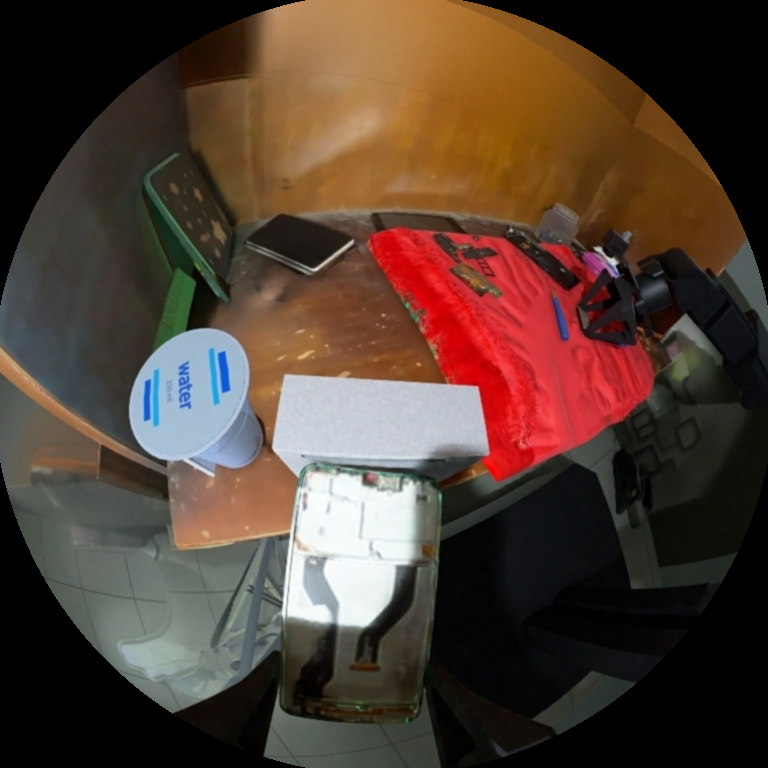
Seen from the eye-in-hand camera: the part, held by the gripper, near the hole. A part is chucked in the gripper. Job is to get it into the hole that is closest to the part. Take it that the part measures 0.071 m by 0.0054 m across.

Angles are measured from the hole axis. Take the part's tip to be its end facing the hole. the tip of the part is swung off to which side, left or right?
right
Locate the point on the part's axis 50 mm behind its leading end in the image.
(363, 570)
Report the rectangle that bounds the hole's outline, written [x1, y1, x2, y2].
[300, 454, 450, 462]
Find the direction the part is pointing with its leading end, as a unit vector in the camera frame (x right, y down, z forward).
[0.08, -0.86, 0.50]
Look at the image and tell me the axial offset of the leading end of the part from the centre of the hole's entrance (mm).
4.0 mm
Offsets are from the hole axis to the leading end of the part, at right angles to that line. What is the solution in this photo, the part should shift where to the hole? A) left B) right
B
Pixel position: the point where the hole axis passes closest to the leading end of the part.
(377, 468)
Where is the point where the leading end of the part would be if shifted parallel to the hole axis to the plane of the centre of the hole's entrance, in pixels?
(372, 463)
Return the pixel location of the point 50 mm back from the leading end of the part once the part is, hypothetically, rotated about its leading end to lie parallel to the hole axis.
(372, 570)
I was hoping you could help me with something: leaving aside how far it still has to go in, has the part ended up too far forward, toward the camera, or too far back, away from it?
back
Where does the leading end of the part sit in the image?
(372, 471)
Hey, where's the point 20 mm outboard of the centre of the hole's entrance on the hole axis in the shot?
(377, 501)
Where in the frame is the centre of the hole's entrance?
(377, 460)
